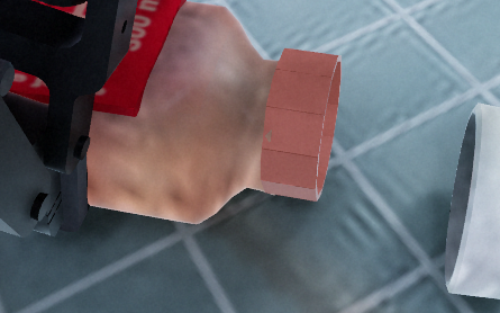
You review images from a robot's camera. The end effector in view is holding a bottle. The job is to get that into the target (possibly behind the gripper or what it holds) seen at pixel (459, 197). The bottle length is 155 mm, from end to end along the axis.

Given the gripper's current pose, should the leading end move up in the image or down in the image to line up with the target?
Down
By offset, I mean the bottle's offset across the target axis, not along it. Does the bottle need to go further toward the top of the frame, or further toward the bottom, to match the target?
Further toward the bottom
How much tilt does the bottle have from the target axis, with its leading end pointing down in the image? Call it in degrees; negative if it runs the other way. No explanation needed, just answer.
0
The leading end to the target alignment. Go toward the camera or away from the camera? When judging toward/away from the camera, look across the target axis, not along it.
Toward
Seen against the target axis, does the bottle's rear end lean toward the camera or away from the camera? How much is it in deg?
Toward, 1 degree
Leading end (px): [330, 127]
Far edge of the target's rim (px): [452, 193]
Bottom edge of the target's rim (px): [446, 281]
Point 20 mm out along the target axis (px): [370, 182]
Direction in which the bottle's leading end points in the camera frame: [0.98, 0.16, -0.15]
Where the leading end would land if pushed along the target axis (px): [463, 147]
